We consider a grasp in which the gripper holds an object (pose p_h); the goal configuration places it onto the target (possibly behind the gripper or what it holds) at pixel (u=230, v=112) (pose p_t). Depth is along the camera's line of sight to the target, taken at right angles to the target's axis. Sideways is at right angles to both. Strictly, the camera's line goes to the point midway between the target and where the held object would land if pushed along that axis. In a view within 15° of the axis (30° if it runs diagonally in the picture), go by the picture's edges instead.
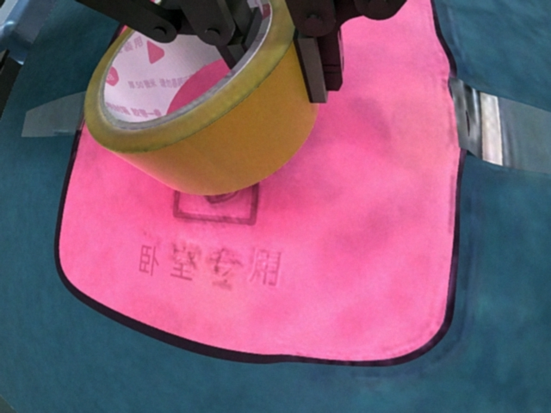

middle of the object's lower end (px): x=221, y=107
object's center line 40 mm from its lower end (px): x=182, y=58
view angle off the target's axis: 34 degrees
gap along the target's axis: 0.0295 m
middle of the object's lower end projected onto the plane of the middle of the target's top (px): x=238, y=129
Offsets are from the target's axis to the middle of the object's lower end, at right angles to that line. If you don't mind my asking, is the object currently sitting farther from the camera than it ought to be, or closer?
closer
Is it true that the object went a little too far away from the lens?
No
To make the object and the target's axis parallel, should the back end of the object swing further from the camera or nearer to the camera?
nearer
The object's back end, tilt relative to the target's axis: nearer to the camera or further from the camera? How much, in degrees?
further, 8 degrees
